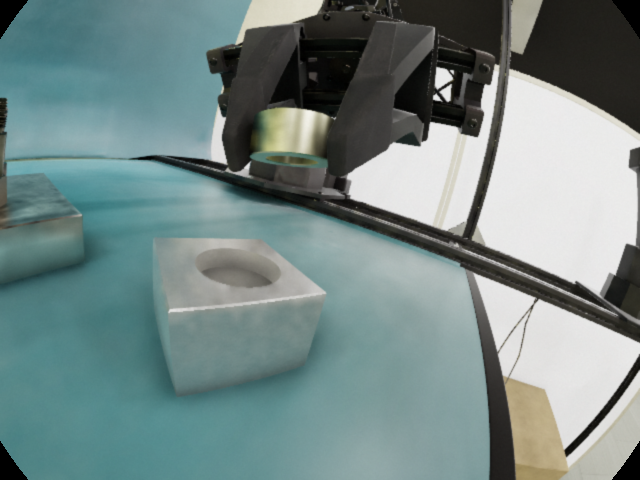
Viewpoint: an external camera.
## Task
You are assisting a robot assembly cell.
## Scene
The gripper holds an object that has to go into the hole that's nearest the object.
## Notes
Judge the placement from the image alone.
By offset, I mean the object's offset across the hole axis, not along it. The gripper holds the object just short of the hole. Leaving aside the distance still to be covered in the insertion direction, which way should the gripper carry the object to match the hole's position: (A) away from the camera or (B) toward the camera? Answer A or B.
B
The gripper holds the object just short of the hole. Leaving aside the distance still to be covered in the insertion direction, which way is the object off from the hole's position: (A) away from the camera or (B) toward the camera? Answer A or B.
A
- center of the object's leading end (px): (292, 161)
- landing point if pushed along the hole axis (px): (268, 268)
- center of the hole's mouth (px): (238, 265)
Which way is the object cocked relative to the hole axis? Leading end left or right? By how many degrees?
right, 7°
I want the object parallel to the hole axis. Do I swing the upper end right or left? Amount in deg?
right, 7°
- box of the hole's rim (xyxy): [194, 248, 281, 287]
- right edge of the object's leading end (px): (333, 166)
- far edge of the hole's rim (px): (242, 249)
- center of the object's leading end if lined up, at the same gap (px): (259, 153)
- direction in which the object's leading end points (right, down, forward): [-0.10, 0.98, 0.14]
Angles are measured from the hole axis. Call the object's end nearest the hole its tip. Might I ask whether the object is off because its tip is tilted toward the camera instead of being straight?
Yes
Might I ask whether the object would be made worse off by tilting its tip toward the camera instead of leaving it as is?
Yes
